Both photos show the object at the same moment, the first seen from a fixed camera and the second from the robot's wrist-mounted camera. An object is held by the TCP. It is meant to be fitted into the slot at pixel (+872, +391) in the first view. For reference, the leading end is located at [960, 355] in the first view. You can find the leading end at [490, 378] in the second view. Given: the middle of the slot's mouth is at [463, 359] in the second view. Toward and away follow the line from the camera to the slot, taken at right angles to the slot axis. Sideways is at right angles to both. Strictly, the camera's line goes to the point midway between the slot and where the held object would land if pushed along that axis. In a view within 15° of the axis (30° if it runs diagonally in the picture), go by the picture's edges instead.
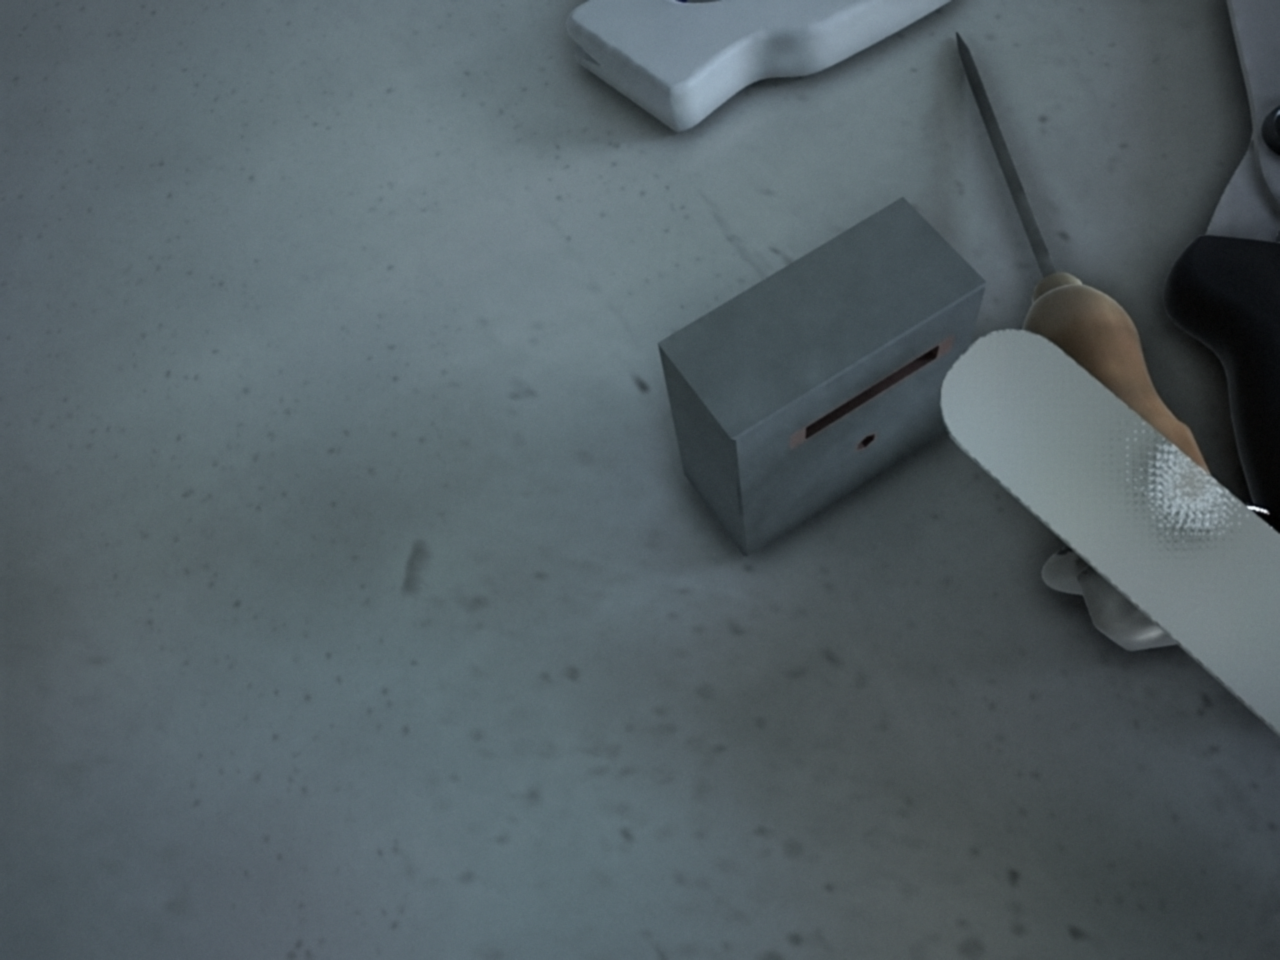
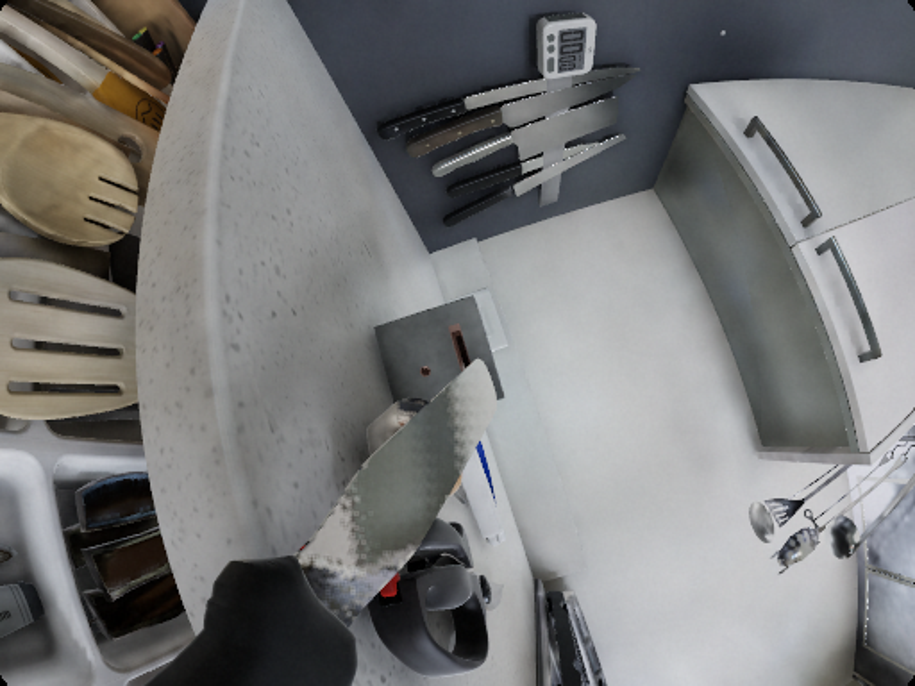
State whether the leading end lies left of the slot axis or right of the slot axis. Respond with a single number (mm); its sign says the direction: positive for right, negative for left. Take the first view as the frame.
17.0

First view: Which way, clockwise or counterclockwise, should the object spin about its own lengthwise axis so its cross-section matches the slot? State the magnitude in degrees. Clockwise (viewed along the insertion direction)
clockwise, 1°

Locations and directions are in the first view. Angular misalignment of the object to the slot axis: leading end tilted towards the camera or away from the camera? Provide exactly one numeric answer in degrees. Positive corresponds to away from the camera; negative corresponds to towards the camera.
-20

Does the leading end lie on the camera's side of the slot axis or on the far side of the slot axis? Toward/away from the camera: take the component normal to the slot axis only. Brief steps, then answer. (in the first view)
Leading end at [960, 355], slot at [872, 391]
Gap along the axis ≈ 7.8 mm
Pushed straight in, it lands at [934, 327]
Its miss has a component of 8.6 px towards the camera
Scale that way ≈ 1.88 px/mm
Offset = 8.6 / 1.88 = 4.6 mm
Answer: camera's side

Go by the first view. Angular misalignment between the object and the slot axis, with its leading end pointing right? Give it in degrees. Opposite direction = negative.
-7
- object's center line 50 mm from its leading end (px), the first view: [1168, 533]
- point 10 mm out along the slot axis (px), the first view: [903, 428]
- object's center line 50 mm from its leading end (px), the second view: [462, 417]
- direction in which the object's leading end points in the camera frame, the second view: [0.29, -0.22, 0.93]
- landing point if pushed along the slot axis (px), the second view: [490, 378]

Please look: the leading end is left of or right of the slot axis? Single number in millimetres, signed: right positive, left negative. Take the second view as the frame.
14.4

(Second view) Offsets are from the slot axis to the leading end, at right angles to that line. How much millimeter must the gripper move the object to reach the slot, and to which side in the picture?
14.4 mm to the left

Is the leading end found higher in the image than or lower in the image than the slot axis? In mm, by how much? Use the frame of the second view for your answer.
lower, 10.1 mm

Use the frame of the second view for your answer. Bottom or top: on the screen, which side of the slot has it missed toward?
bottom
